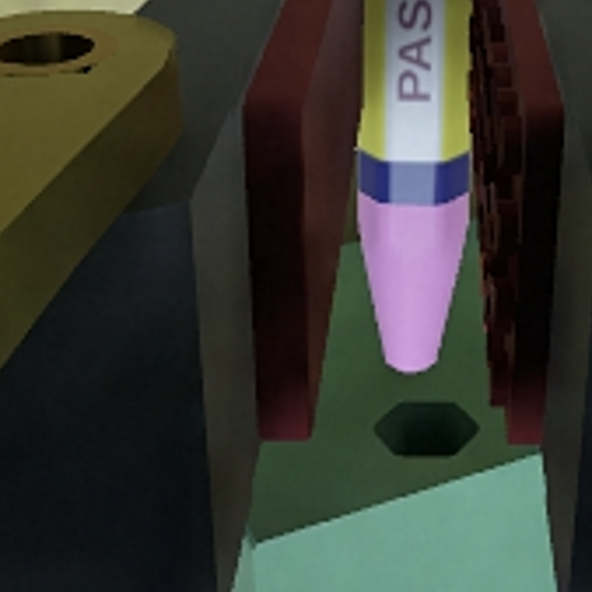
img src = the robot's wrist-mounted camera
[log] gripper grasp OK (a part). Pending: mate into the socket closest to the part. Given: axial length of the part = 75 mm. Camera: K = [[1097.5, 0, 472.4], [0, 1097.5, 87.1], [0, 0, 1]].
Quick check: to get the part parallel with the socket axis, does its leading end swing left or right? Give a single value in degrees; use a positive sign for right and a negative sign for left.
+1
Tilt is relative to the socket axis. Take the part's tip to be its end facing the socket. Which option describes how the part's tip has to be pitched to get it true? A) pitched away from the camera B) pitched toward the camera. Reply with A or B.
A
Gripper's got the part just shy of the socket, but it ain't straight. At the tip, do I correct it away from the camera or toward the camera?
Away
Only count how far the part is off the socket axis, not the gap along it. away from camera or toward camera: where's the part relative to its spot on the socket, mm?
toward camera, 7 mm
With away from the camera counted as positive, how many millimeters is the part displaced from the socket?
-7 mm
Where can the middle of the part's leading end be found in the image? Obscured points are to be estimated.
(410, 364)
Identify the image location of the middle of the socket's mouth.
(426, 428)
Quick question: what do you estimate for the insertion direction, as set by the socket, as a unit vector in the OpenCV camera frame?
[-0.02, 0.96, 0.28]
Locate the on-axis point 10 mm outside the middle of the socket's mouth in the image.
(426, 351)
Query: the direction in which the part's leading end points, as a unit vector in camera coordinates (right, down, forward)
[-0.03, 0.98, 0.21]
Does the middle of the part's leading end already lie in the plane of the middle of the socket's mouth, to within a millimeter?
no
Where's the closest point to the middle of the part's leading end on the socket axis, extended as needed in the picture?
(426, 331)
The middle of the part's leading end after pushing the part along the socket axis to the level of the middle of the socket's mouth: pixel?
(410, 465)
